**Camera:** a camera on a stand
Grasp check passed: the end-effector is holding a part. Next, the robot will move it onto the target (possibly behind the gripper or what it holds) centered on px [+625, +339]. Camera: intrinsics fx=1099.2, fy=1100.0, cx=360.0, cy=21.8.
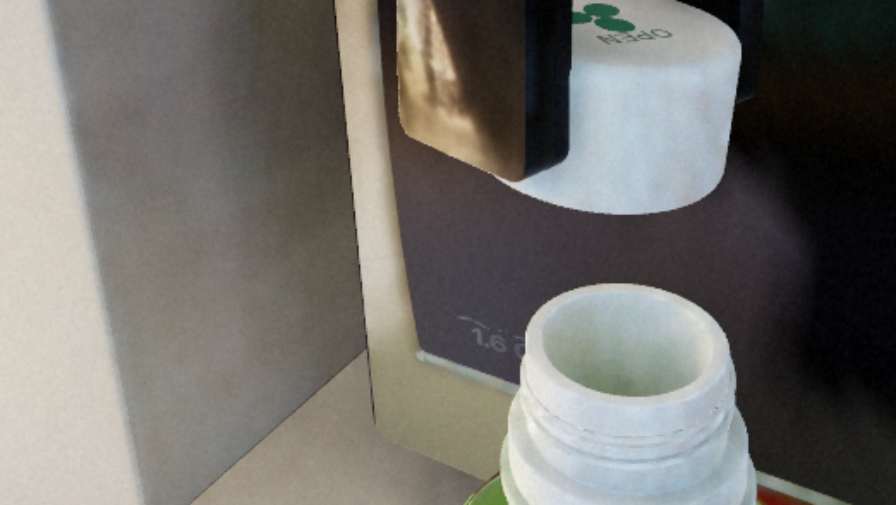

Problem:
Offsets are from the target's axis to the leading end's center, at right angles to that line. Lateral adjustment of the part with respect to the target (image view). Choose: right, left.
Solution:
Right
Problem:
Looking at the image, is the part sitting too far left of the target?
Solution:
Yes
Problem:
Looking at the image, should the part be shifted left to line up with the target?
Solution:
No
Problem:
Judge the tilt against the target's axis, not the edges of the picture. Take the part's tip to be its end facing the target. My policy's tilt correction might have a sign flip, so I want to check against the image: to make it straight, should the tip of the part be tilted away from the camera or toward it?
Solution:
The tip should be tilted away from the camera.
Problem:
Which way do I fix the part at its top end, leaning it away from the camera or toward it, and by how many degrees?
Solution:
Toward the camera, 2°
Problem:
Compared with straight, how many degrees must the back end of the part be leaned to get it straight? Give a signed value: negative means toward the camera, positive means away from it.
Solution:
-2°
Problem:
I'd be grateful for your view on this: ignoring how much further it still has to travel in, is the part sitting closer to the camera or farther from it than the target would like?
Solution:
farther
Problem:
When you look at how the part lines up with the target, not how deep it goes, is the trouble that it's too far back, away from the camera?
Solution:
Yes
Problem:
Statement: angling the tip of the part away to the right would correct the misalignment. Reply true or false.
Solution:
true
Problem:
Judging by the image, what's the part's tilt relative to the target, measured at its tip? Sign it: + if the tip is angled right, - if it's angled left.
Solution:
-6°
